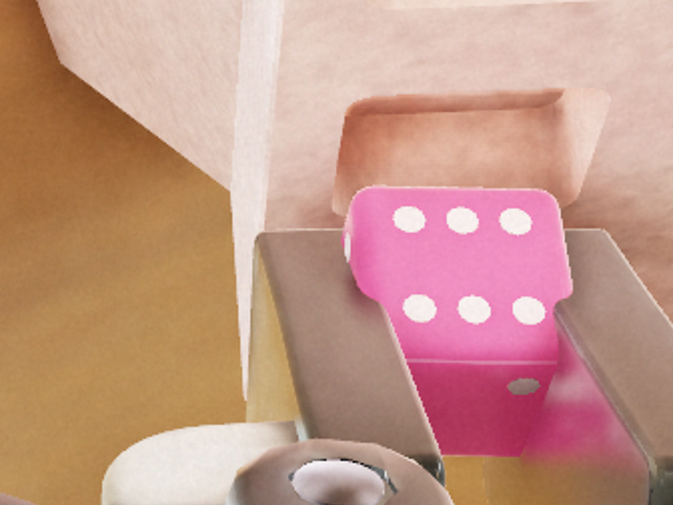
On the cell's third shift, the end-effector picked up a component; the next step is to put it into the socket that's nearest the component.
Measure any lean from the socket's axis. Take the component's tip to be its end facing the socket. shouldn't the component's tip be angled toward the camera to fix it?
yes

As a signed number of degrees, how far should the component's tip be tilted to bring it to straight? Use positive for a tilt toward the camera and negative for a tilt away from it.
+7.7°

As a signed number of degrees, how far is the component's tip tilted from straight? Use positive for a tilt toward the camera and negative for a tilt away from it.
-7.7°

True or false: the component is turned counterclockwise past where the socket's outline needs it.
False

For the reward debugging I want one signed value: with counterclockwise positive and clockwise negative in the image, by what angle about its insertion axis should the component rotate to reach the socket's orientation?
5.3°

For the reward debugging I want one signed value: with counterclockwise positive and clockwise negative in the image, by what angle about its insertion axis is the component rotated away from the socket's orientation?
-5.3°

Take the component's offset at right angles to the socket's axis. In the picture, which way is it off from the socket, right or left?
left

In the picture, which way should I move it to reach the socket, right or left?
right

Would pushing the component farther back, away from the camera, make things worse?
Yes
